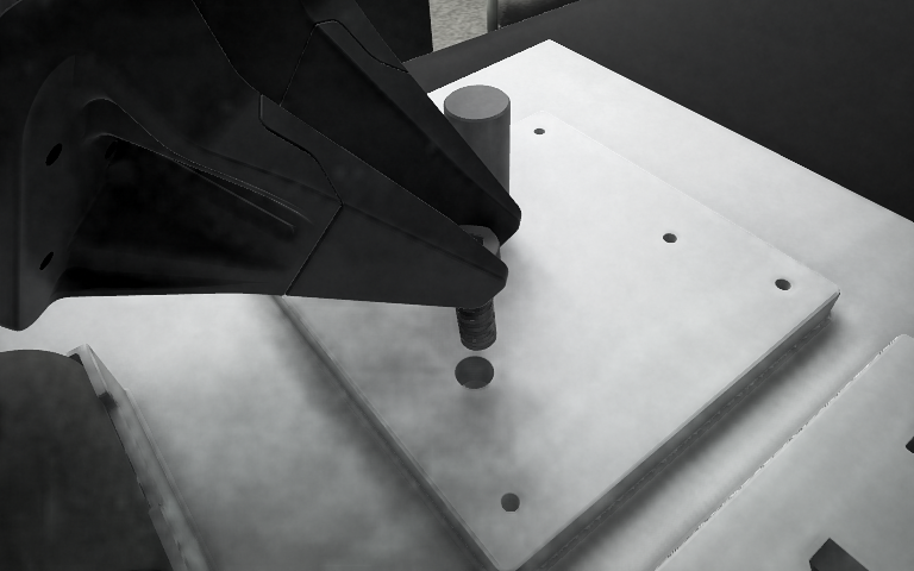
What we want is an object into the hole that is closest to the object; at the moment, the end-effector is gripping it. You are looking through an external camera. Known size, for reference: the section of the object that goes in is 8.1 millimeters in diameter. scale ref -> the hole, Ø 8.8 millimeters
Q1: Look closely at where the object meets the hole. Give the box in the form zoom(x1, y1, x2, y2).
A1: zoom(400, 280, 550, 430)
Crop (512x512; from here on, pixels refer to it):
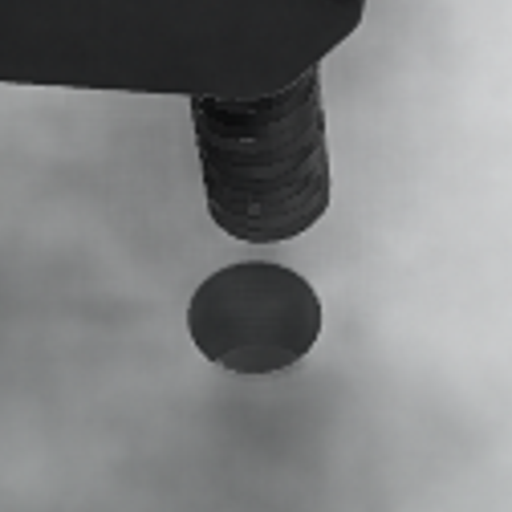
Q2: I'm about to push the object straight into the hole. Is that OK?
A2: Not yet. Swing the object's top 3° to the right, pivoting on its lower end. Move the object 1.4 mm to the left and 3.1 mm toward the viewer. Then push it straight in.
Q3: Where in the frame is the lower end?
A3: (269, 196)
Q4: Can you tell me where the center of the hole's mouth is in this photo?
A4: (254, 315)
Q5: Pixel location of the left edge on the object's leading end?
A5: (207, 201)
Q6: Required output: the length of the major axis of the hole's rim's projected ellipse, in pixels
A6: 132 px
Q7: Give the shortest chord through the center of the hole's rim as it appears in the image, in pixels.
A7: 108 px
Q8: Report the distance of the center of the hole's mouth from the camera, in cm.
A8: 14.8 cm
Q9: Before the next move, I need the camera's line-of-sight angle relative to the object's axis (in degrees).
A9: 38°
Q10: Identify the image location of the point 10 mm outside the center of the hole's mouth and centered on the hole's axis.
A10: (249, 226)
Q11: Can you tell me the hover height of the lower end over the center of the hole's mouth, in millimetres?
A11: 9.1 mm
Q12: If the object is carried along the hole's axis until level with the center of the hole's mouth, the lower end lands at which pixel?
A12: (273, 277)
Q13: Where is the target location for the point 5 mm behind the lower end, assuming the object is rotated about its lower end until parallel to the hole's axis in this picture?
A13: (267, 148)
